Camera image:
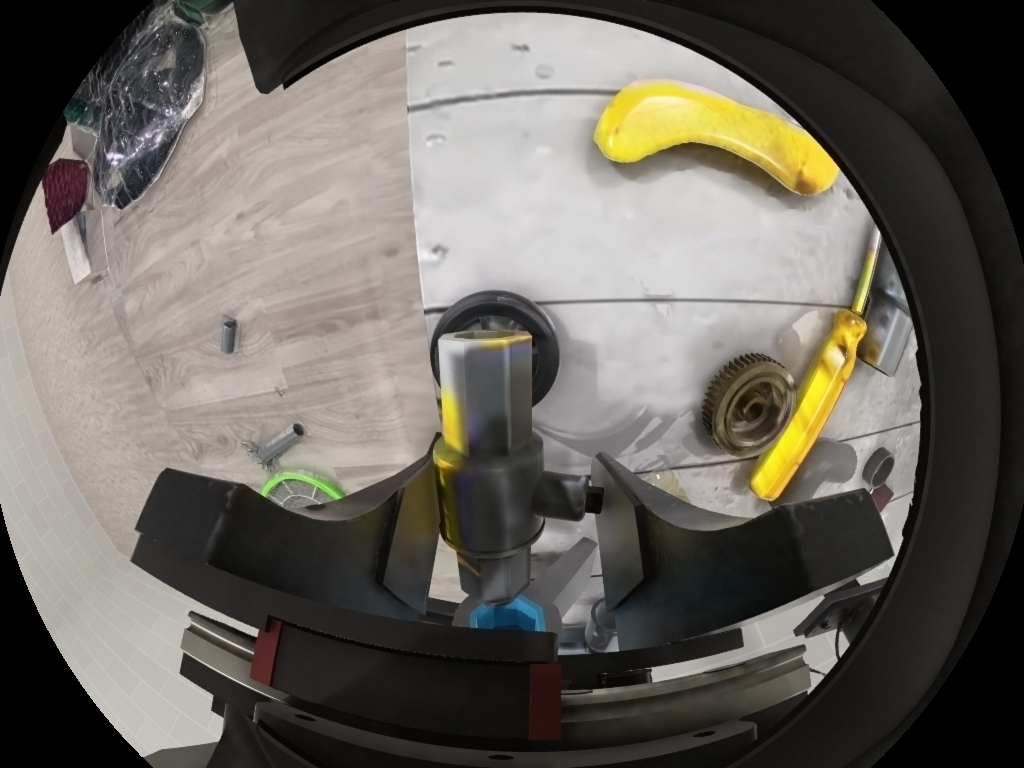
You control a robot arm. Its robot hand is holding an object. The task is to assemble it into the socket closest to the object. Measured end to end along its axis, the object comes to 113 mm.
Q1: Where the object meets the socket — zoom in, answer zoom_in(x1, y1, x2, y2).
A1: zoom_in(260, 270, 700, 710)
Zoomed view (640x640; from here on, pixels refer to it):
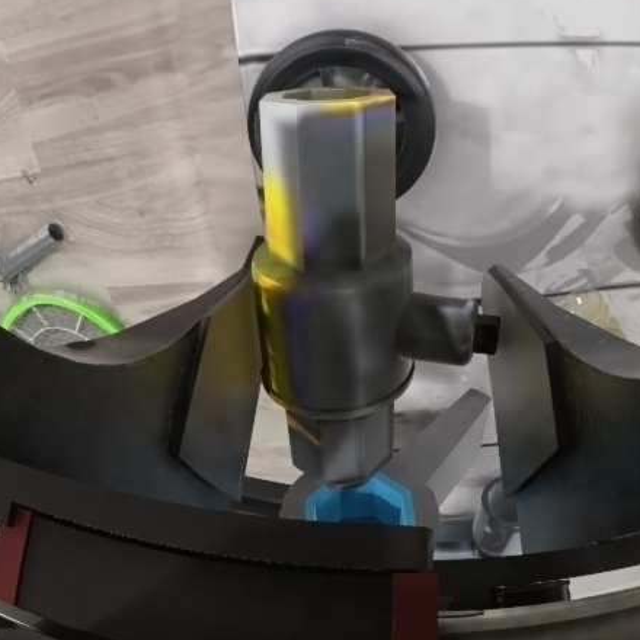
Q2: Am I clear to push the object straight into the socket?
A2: No. Tilt the object's tail end 9° toward the viewer, pivoting on its leading end. Move the object 5.0 mm to the right and 3.2 mm toward the viewer. Then push it straight in.
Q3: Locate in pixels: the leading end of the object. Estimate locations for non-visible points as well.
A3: (343, 465)
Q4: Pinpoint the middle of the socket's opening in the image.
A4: (359, 515)
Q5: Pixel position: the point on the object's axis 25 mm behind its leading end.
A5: (340, 407)
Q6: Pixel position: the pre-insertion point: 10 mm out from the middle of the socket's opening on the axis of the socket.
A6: (359, 500)
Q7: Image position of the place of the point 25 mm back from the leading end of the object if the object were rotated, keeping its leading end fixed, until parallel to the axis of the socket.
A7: (341, 416)
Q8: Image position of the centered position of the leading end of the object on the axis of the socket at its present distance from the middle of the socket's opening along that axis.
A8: (359, 473)
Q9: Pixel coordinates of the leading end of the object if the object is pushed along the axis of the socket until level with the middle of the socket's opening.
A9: (345, 507)
